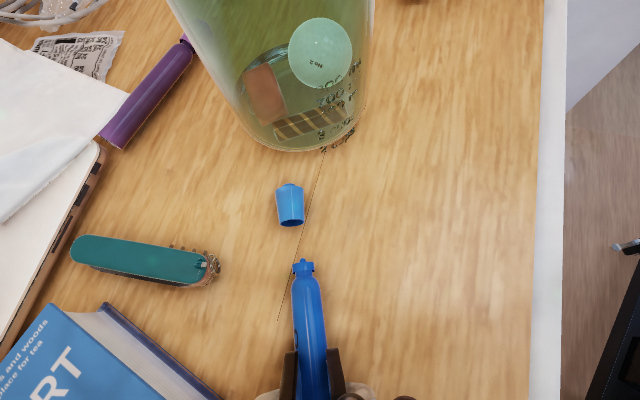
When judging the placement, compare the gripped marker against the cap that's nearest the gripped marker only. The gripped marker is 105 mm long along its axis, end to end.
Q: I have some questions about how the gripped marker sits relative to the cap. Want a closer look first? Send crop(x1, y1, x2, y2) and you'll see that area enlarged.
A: crop(190, 190, 340, 340)
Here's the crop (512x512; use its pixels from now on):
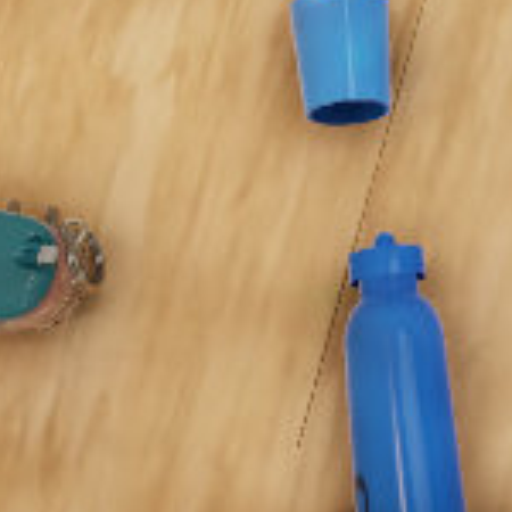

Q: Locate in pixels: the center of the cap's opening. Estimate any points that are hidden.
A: [348, 113]

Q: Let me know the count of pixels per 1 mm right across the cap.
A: 5.6

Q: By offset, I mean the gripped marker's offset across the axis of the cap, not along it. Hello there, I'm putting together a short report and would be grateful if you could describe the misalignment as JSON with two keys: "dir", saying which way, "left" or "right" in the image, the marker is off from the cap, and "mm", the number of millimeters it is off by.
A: {"dir": "right", "mm": 4.3}

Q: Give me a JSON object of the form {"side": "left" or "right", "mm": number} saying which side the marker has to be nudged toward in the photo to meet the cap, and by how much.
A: {"side": "left", "mm": 4.3}

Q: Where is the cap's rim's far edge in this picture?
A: [349, 124]

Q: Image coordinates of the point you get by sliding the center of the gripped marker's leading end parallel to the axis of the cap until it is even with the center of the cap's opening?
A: [372, 110]

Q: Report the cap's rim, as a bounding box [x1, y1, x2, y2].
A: [309, 100, 387, 125]

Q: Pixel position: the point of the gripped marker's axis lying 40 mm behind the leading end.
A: [408, 481]

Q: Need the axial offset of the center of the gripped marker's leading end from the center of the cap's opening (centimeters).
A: 2.19 cm

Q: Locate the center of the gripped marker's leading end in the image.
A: [383, 232]

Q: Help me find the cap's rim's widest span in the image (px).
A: 79 px

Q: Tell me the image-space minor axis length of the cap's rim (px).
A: 23 px
